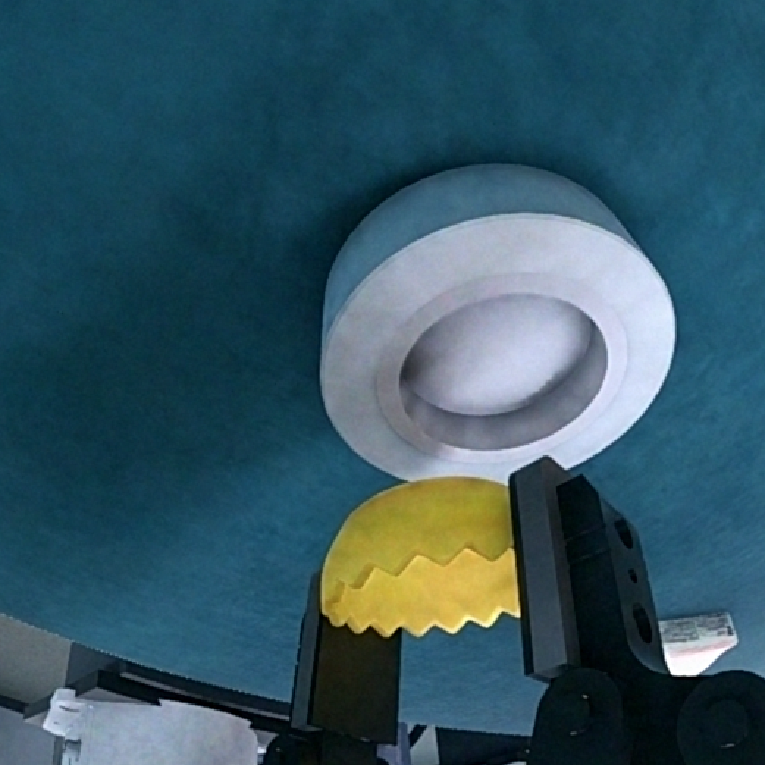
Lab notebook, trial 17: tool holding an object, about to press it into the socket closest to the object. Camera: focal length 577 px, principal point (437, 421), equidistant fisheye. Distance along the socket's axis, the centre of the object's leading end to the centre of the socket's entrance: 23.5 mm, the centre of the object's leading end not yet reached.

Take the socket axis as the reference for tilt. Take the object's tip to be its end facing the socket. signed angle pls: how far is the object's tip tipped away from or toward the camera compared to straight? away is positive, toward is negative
-8°
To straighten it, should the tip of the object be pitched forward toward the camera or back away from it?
The tip should be pitched back away from the camera.
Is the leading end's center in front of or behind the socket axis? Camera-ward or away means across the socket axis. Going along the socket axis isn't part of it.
behind
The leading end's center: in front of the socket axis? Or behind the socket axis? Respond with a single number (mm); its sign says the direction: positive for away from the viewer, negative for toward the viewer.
8
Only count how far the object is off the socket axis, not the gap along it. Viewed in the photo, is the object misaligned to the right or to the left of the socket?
Left
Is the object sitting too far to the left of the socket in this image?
Yes
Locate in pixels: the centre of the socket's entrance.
(506, 381)
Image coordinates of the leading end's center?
(434, 508)
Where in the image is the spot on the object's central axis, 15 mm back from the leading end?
(445, 578)
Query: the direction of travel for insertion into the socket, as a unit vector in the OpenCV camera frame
[-0.12, -0.72, 0.68]
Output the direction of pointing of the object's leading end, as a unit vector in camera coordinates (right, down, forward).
[-0.14, -0.81, 0.56]
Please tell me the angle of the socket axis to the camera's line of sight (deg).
45 deg
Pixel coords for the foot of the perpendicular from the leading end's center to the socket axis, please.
(530, 465)
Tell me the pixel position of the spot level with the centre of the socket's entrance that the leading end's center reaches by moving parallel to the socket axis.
(422, 423)
